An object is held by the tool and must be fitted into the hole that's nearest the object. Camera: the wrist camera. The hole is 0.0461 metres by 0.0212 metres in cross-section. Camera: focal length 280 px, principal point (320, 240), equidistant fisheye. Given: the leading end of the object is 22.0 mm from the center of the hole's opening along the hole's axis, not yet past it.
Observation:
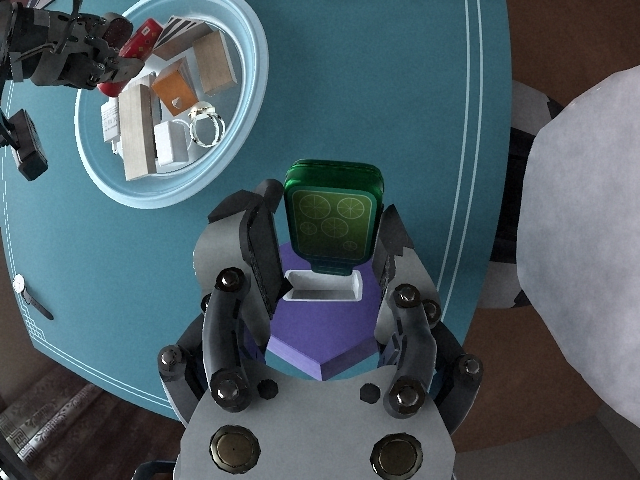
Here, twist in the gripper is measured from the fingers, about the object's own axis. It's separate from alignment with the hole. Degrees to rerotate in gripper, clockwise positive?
-6°
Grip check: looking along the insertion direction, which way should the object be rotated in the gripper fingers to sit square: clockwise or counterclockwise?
Counterclockwise
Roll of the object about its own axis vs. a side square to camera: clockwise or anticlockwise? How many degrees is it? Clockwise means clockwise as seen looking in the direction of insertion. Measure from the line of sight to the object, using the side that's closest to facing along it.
7° clockwise
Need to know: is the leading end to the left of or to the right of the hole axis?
right
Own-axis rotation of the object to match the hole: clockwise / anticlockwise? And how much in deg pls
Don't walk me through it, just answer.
7° anticlockwise
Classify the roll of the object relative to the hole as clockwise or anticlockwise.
clockwise
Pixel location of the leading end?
(333, 264)
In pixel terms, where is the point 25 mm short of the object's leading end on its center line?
(333, 234)
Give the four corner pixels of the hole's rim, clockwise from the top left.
(288, 271), (357, 271), (359, 299), (285, 299)
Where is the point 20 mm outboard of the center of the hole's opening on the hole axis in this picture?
(321, 266)
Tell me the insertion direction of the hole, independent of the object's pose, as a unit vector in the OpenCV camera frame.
[0.03, 0.67, 0.74]
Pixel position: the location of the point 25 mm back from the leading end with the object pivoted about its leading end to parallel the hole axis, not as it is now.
(333, 234)
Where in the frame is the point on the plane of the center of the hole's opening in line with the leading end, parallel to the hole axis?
(333, 285)
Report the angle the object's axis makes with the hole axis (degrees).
1
